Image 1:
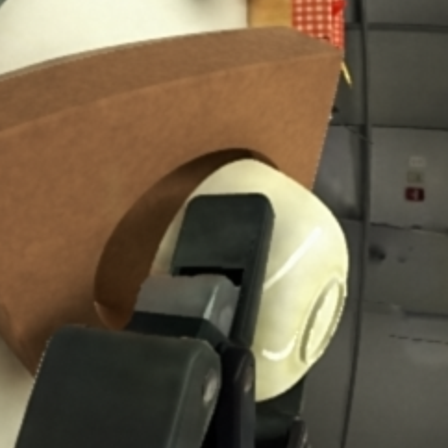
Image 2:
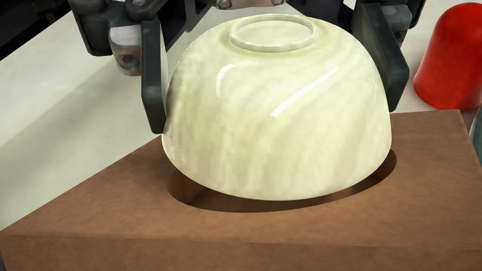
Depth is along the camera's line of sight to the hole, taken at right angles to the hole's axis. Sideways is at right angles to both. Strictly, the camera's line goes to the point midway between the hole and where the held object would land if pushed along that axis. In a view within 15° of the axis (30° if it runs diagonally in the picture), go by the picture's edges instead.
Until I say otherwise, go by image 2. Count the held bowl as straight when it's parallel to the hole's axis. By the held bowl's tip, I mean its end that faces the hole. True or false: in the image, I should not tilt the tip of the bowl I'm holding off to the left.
True

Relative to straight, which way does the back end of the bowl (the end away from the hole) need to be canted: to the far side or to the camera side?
Far side
